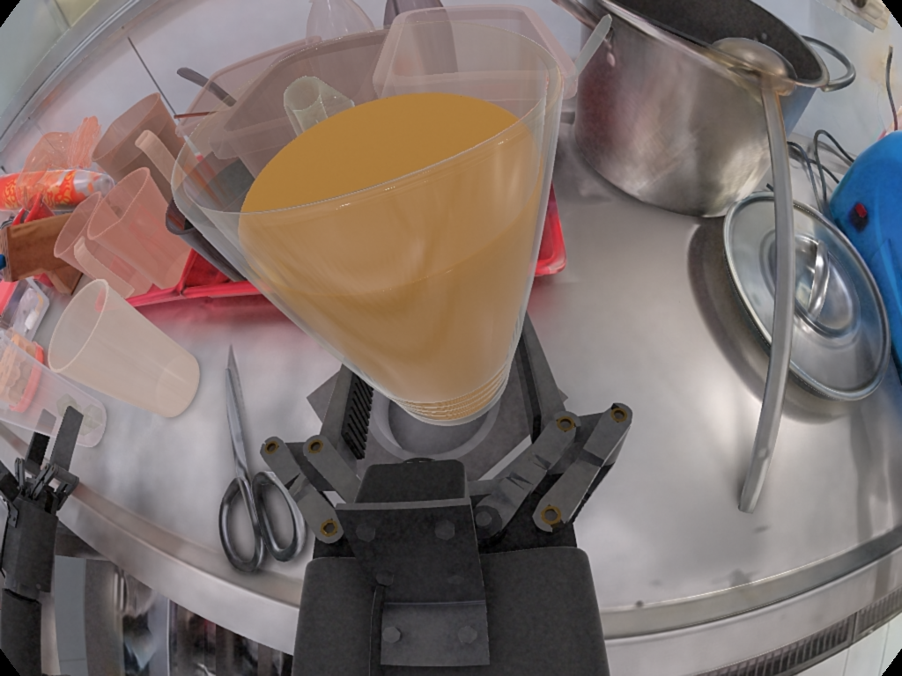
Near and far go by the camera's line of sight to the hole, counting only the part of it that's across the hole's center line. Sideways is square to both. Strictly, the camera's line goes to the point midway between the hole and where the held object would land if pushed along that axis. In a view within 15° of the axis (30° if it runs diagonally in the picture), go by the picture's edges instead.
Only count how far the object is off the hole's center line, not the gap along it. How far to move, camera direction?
2.1 mm toward the camera.
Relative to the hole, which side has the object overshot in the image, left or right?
Right
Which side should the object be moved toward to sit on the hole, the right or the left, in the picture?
left
